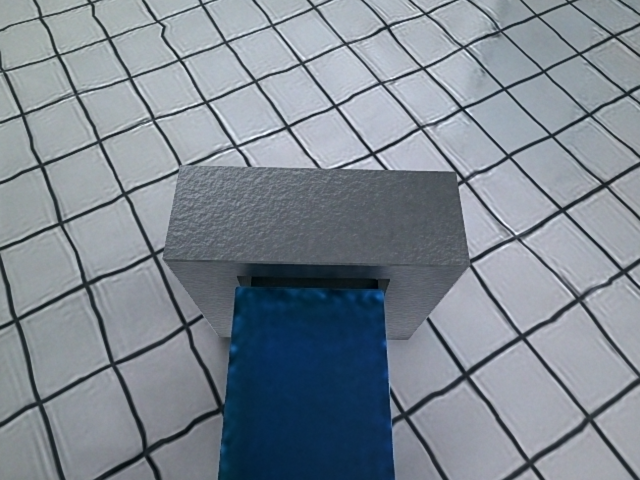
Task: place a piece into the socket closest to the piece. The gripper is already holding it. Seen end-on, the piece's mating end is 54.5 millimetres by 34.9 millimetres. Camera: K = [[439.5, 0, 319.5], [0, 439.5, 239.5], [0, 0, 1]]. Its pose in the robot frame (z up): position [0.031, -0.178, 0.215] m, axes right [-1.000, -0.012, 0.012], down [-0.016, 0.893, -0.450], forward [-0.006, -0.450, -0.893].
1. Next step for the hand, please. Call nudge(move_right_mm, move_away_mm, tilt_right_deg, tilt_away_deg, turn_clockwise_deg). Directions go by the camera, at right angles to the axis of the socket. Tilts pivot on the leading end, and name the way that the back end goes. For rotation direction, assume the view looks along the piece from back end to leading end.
nudge(1.6, -4.1, -1, -1, -1)
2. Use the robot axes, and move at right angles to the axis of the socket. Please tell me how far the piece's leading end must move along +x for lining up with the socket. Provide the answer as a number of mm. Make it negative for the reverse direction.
-2
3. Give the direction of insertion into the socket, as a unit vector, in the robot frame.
[0.00, -1.00, 0.00]
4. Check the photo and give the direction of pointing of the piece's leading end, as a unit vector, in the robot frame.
[0.01, -1.00, 0.01]
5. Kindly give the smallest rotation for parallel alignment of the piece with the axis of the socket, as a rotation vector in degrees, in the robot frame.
[1, 0, -1]
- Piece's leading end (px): (310, 301)
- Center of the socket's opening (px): (314, 294)
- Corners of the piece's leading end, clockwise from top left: (235, 284), (386, 287), (372, 314), (246, 313)
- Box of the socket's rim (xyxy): [236, 275, 394, 310]
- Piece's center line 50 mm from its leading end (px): (308, 440)
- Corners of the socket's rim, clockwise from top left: (236, 275), (394, 278), (379, 310), (248, 307)
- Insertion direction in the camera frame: [0.01, -0.89, 0.45]
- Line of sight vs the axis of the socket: 70.3°
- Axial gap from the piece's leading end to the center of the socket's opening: 1 mm
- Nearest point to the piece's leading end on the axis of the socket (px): (314, 297)
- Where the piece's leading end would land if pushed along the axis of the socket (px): (310, 298)
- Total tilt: 0.9°
